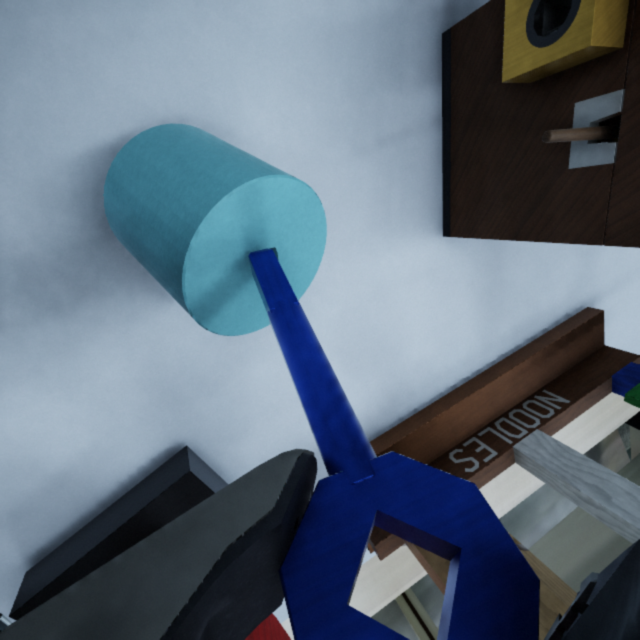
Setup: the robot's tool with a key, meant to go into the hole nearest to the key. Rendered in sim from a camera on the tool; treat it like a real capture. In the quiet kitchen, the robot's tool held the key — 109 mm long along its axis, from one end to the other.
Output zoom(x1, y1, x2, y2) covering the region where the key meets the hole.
zoom(200, 190, 350, 340)
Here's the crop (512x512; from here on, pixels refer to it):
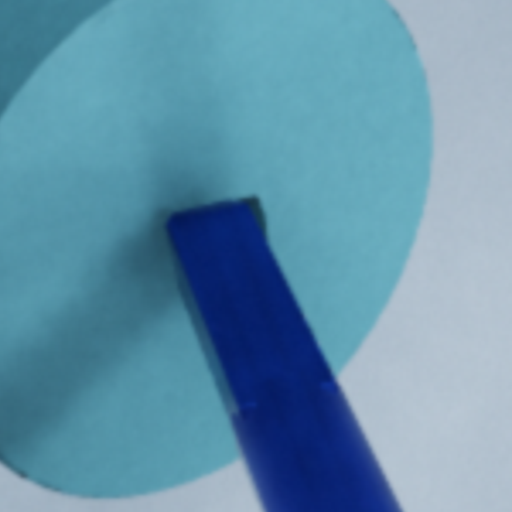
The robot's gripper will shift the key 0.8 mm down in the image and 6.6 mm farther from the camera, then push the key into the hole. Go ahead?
No. Swing the key's back end 17° up in the image and 17° farther from the camera, pivoting on its leading end. Then make that move, and guide it straight in.
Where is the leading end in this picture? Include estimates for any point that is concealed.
(206, 231)
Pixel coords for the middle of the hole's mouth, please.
(223, 254)
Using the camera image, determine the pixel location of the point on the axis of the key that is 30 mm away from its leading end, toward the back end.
(294, 432)
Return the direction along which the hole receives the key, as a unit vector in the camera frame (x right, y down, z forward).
[-0.69, -0.53, 0.50]
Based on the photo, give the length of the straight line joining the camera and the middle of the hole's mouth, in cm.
12.6 cm
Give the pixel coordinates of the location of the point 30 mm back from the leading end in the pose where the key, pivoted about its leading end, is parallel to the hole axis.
(423, 392)
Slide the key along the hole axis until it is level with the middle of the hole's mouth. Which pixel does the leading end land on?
(191, 220)
